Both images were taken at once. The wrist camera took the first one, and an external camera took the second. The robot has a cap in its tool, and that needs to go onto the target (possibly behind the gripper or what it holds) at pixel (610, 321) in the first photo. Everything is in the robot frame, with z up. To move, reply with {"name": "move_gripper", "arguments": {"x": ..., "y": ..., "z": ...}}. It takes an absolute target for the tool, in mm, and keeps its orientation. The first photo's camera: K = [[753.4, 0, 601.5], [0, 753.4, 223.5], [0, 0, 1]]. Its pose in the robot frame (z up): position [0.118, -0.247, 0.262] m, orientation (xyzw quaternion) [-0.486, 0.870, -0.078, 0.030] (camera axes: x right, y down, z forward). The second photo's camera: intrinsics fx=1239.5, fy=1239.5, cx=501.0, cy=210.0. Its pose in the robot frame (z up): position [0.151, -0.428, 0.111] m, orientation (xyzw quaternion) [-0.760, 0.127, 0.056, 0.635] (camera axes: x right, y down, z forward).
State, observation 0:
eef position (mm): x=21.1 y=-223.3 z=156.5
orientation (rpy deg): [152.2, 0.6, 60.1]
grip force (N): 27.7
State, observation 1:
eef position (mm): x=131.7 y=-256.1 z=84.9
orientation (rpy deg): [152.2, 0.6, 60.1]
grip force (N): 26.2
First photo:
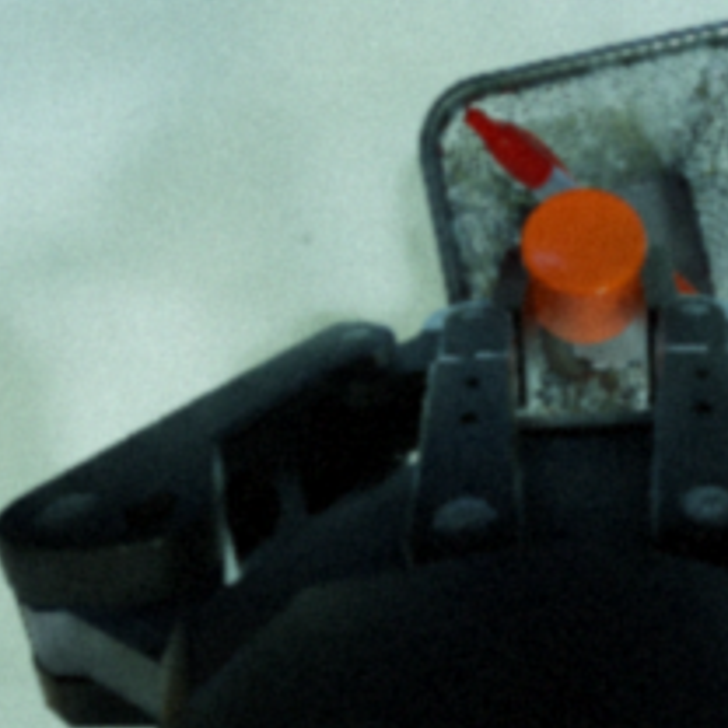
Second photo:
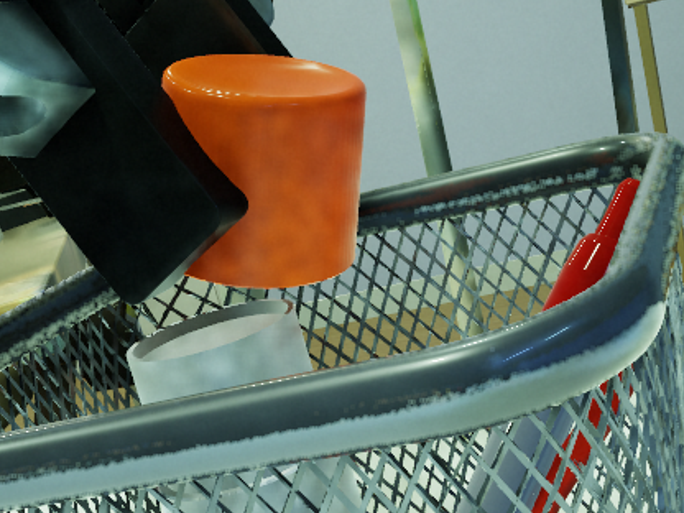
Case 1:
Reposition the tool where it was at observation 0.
{"name": "move_gripper", "arguments": {"x": 21.1, "y": -223.3, "z": 156.5}}
